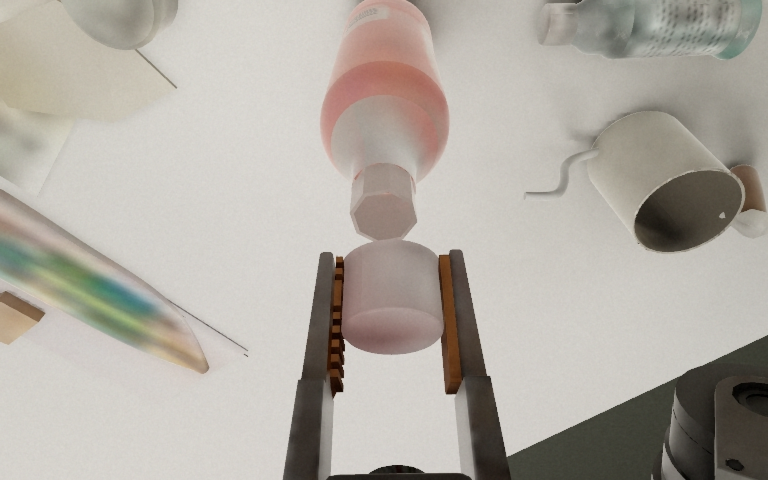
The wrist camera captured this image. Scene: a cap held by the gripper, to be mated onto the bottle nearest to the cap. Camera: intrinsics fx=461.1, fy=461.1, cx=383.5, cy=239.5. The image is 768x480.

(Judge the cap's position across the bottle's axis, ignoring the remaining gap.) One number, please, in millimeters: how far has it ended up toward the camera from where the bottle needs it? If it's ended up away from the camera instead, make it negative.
-2.1 mm

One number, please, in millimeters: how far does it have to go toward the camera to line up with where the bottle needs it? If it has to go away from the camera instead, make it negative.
+2.1 mm

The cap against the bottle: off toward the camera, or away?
away

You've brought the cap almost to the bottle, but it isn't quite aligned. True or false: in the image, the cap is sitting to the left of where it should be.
False

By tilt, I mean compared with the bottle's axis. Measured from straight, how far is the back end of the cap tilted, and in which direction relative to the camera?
14°, away from the camera

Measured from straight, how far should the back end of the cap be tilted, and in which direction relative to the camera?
14°, toward the camera

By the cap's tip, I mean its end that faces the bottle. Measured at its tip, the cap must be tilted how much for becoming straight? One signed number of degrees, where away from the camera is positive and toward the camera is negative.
+14°
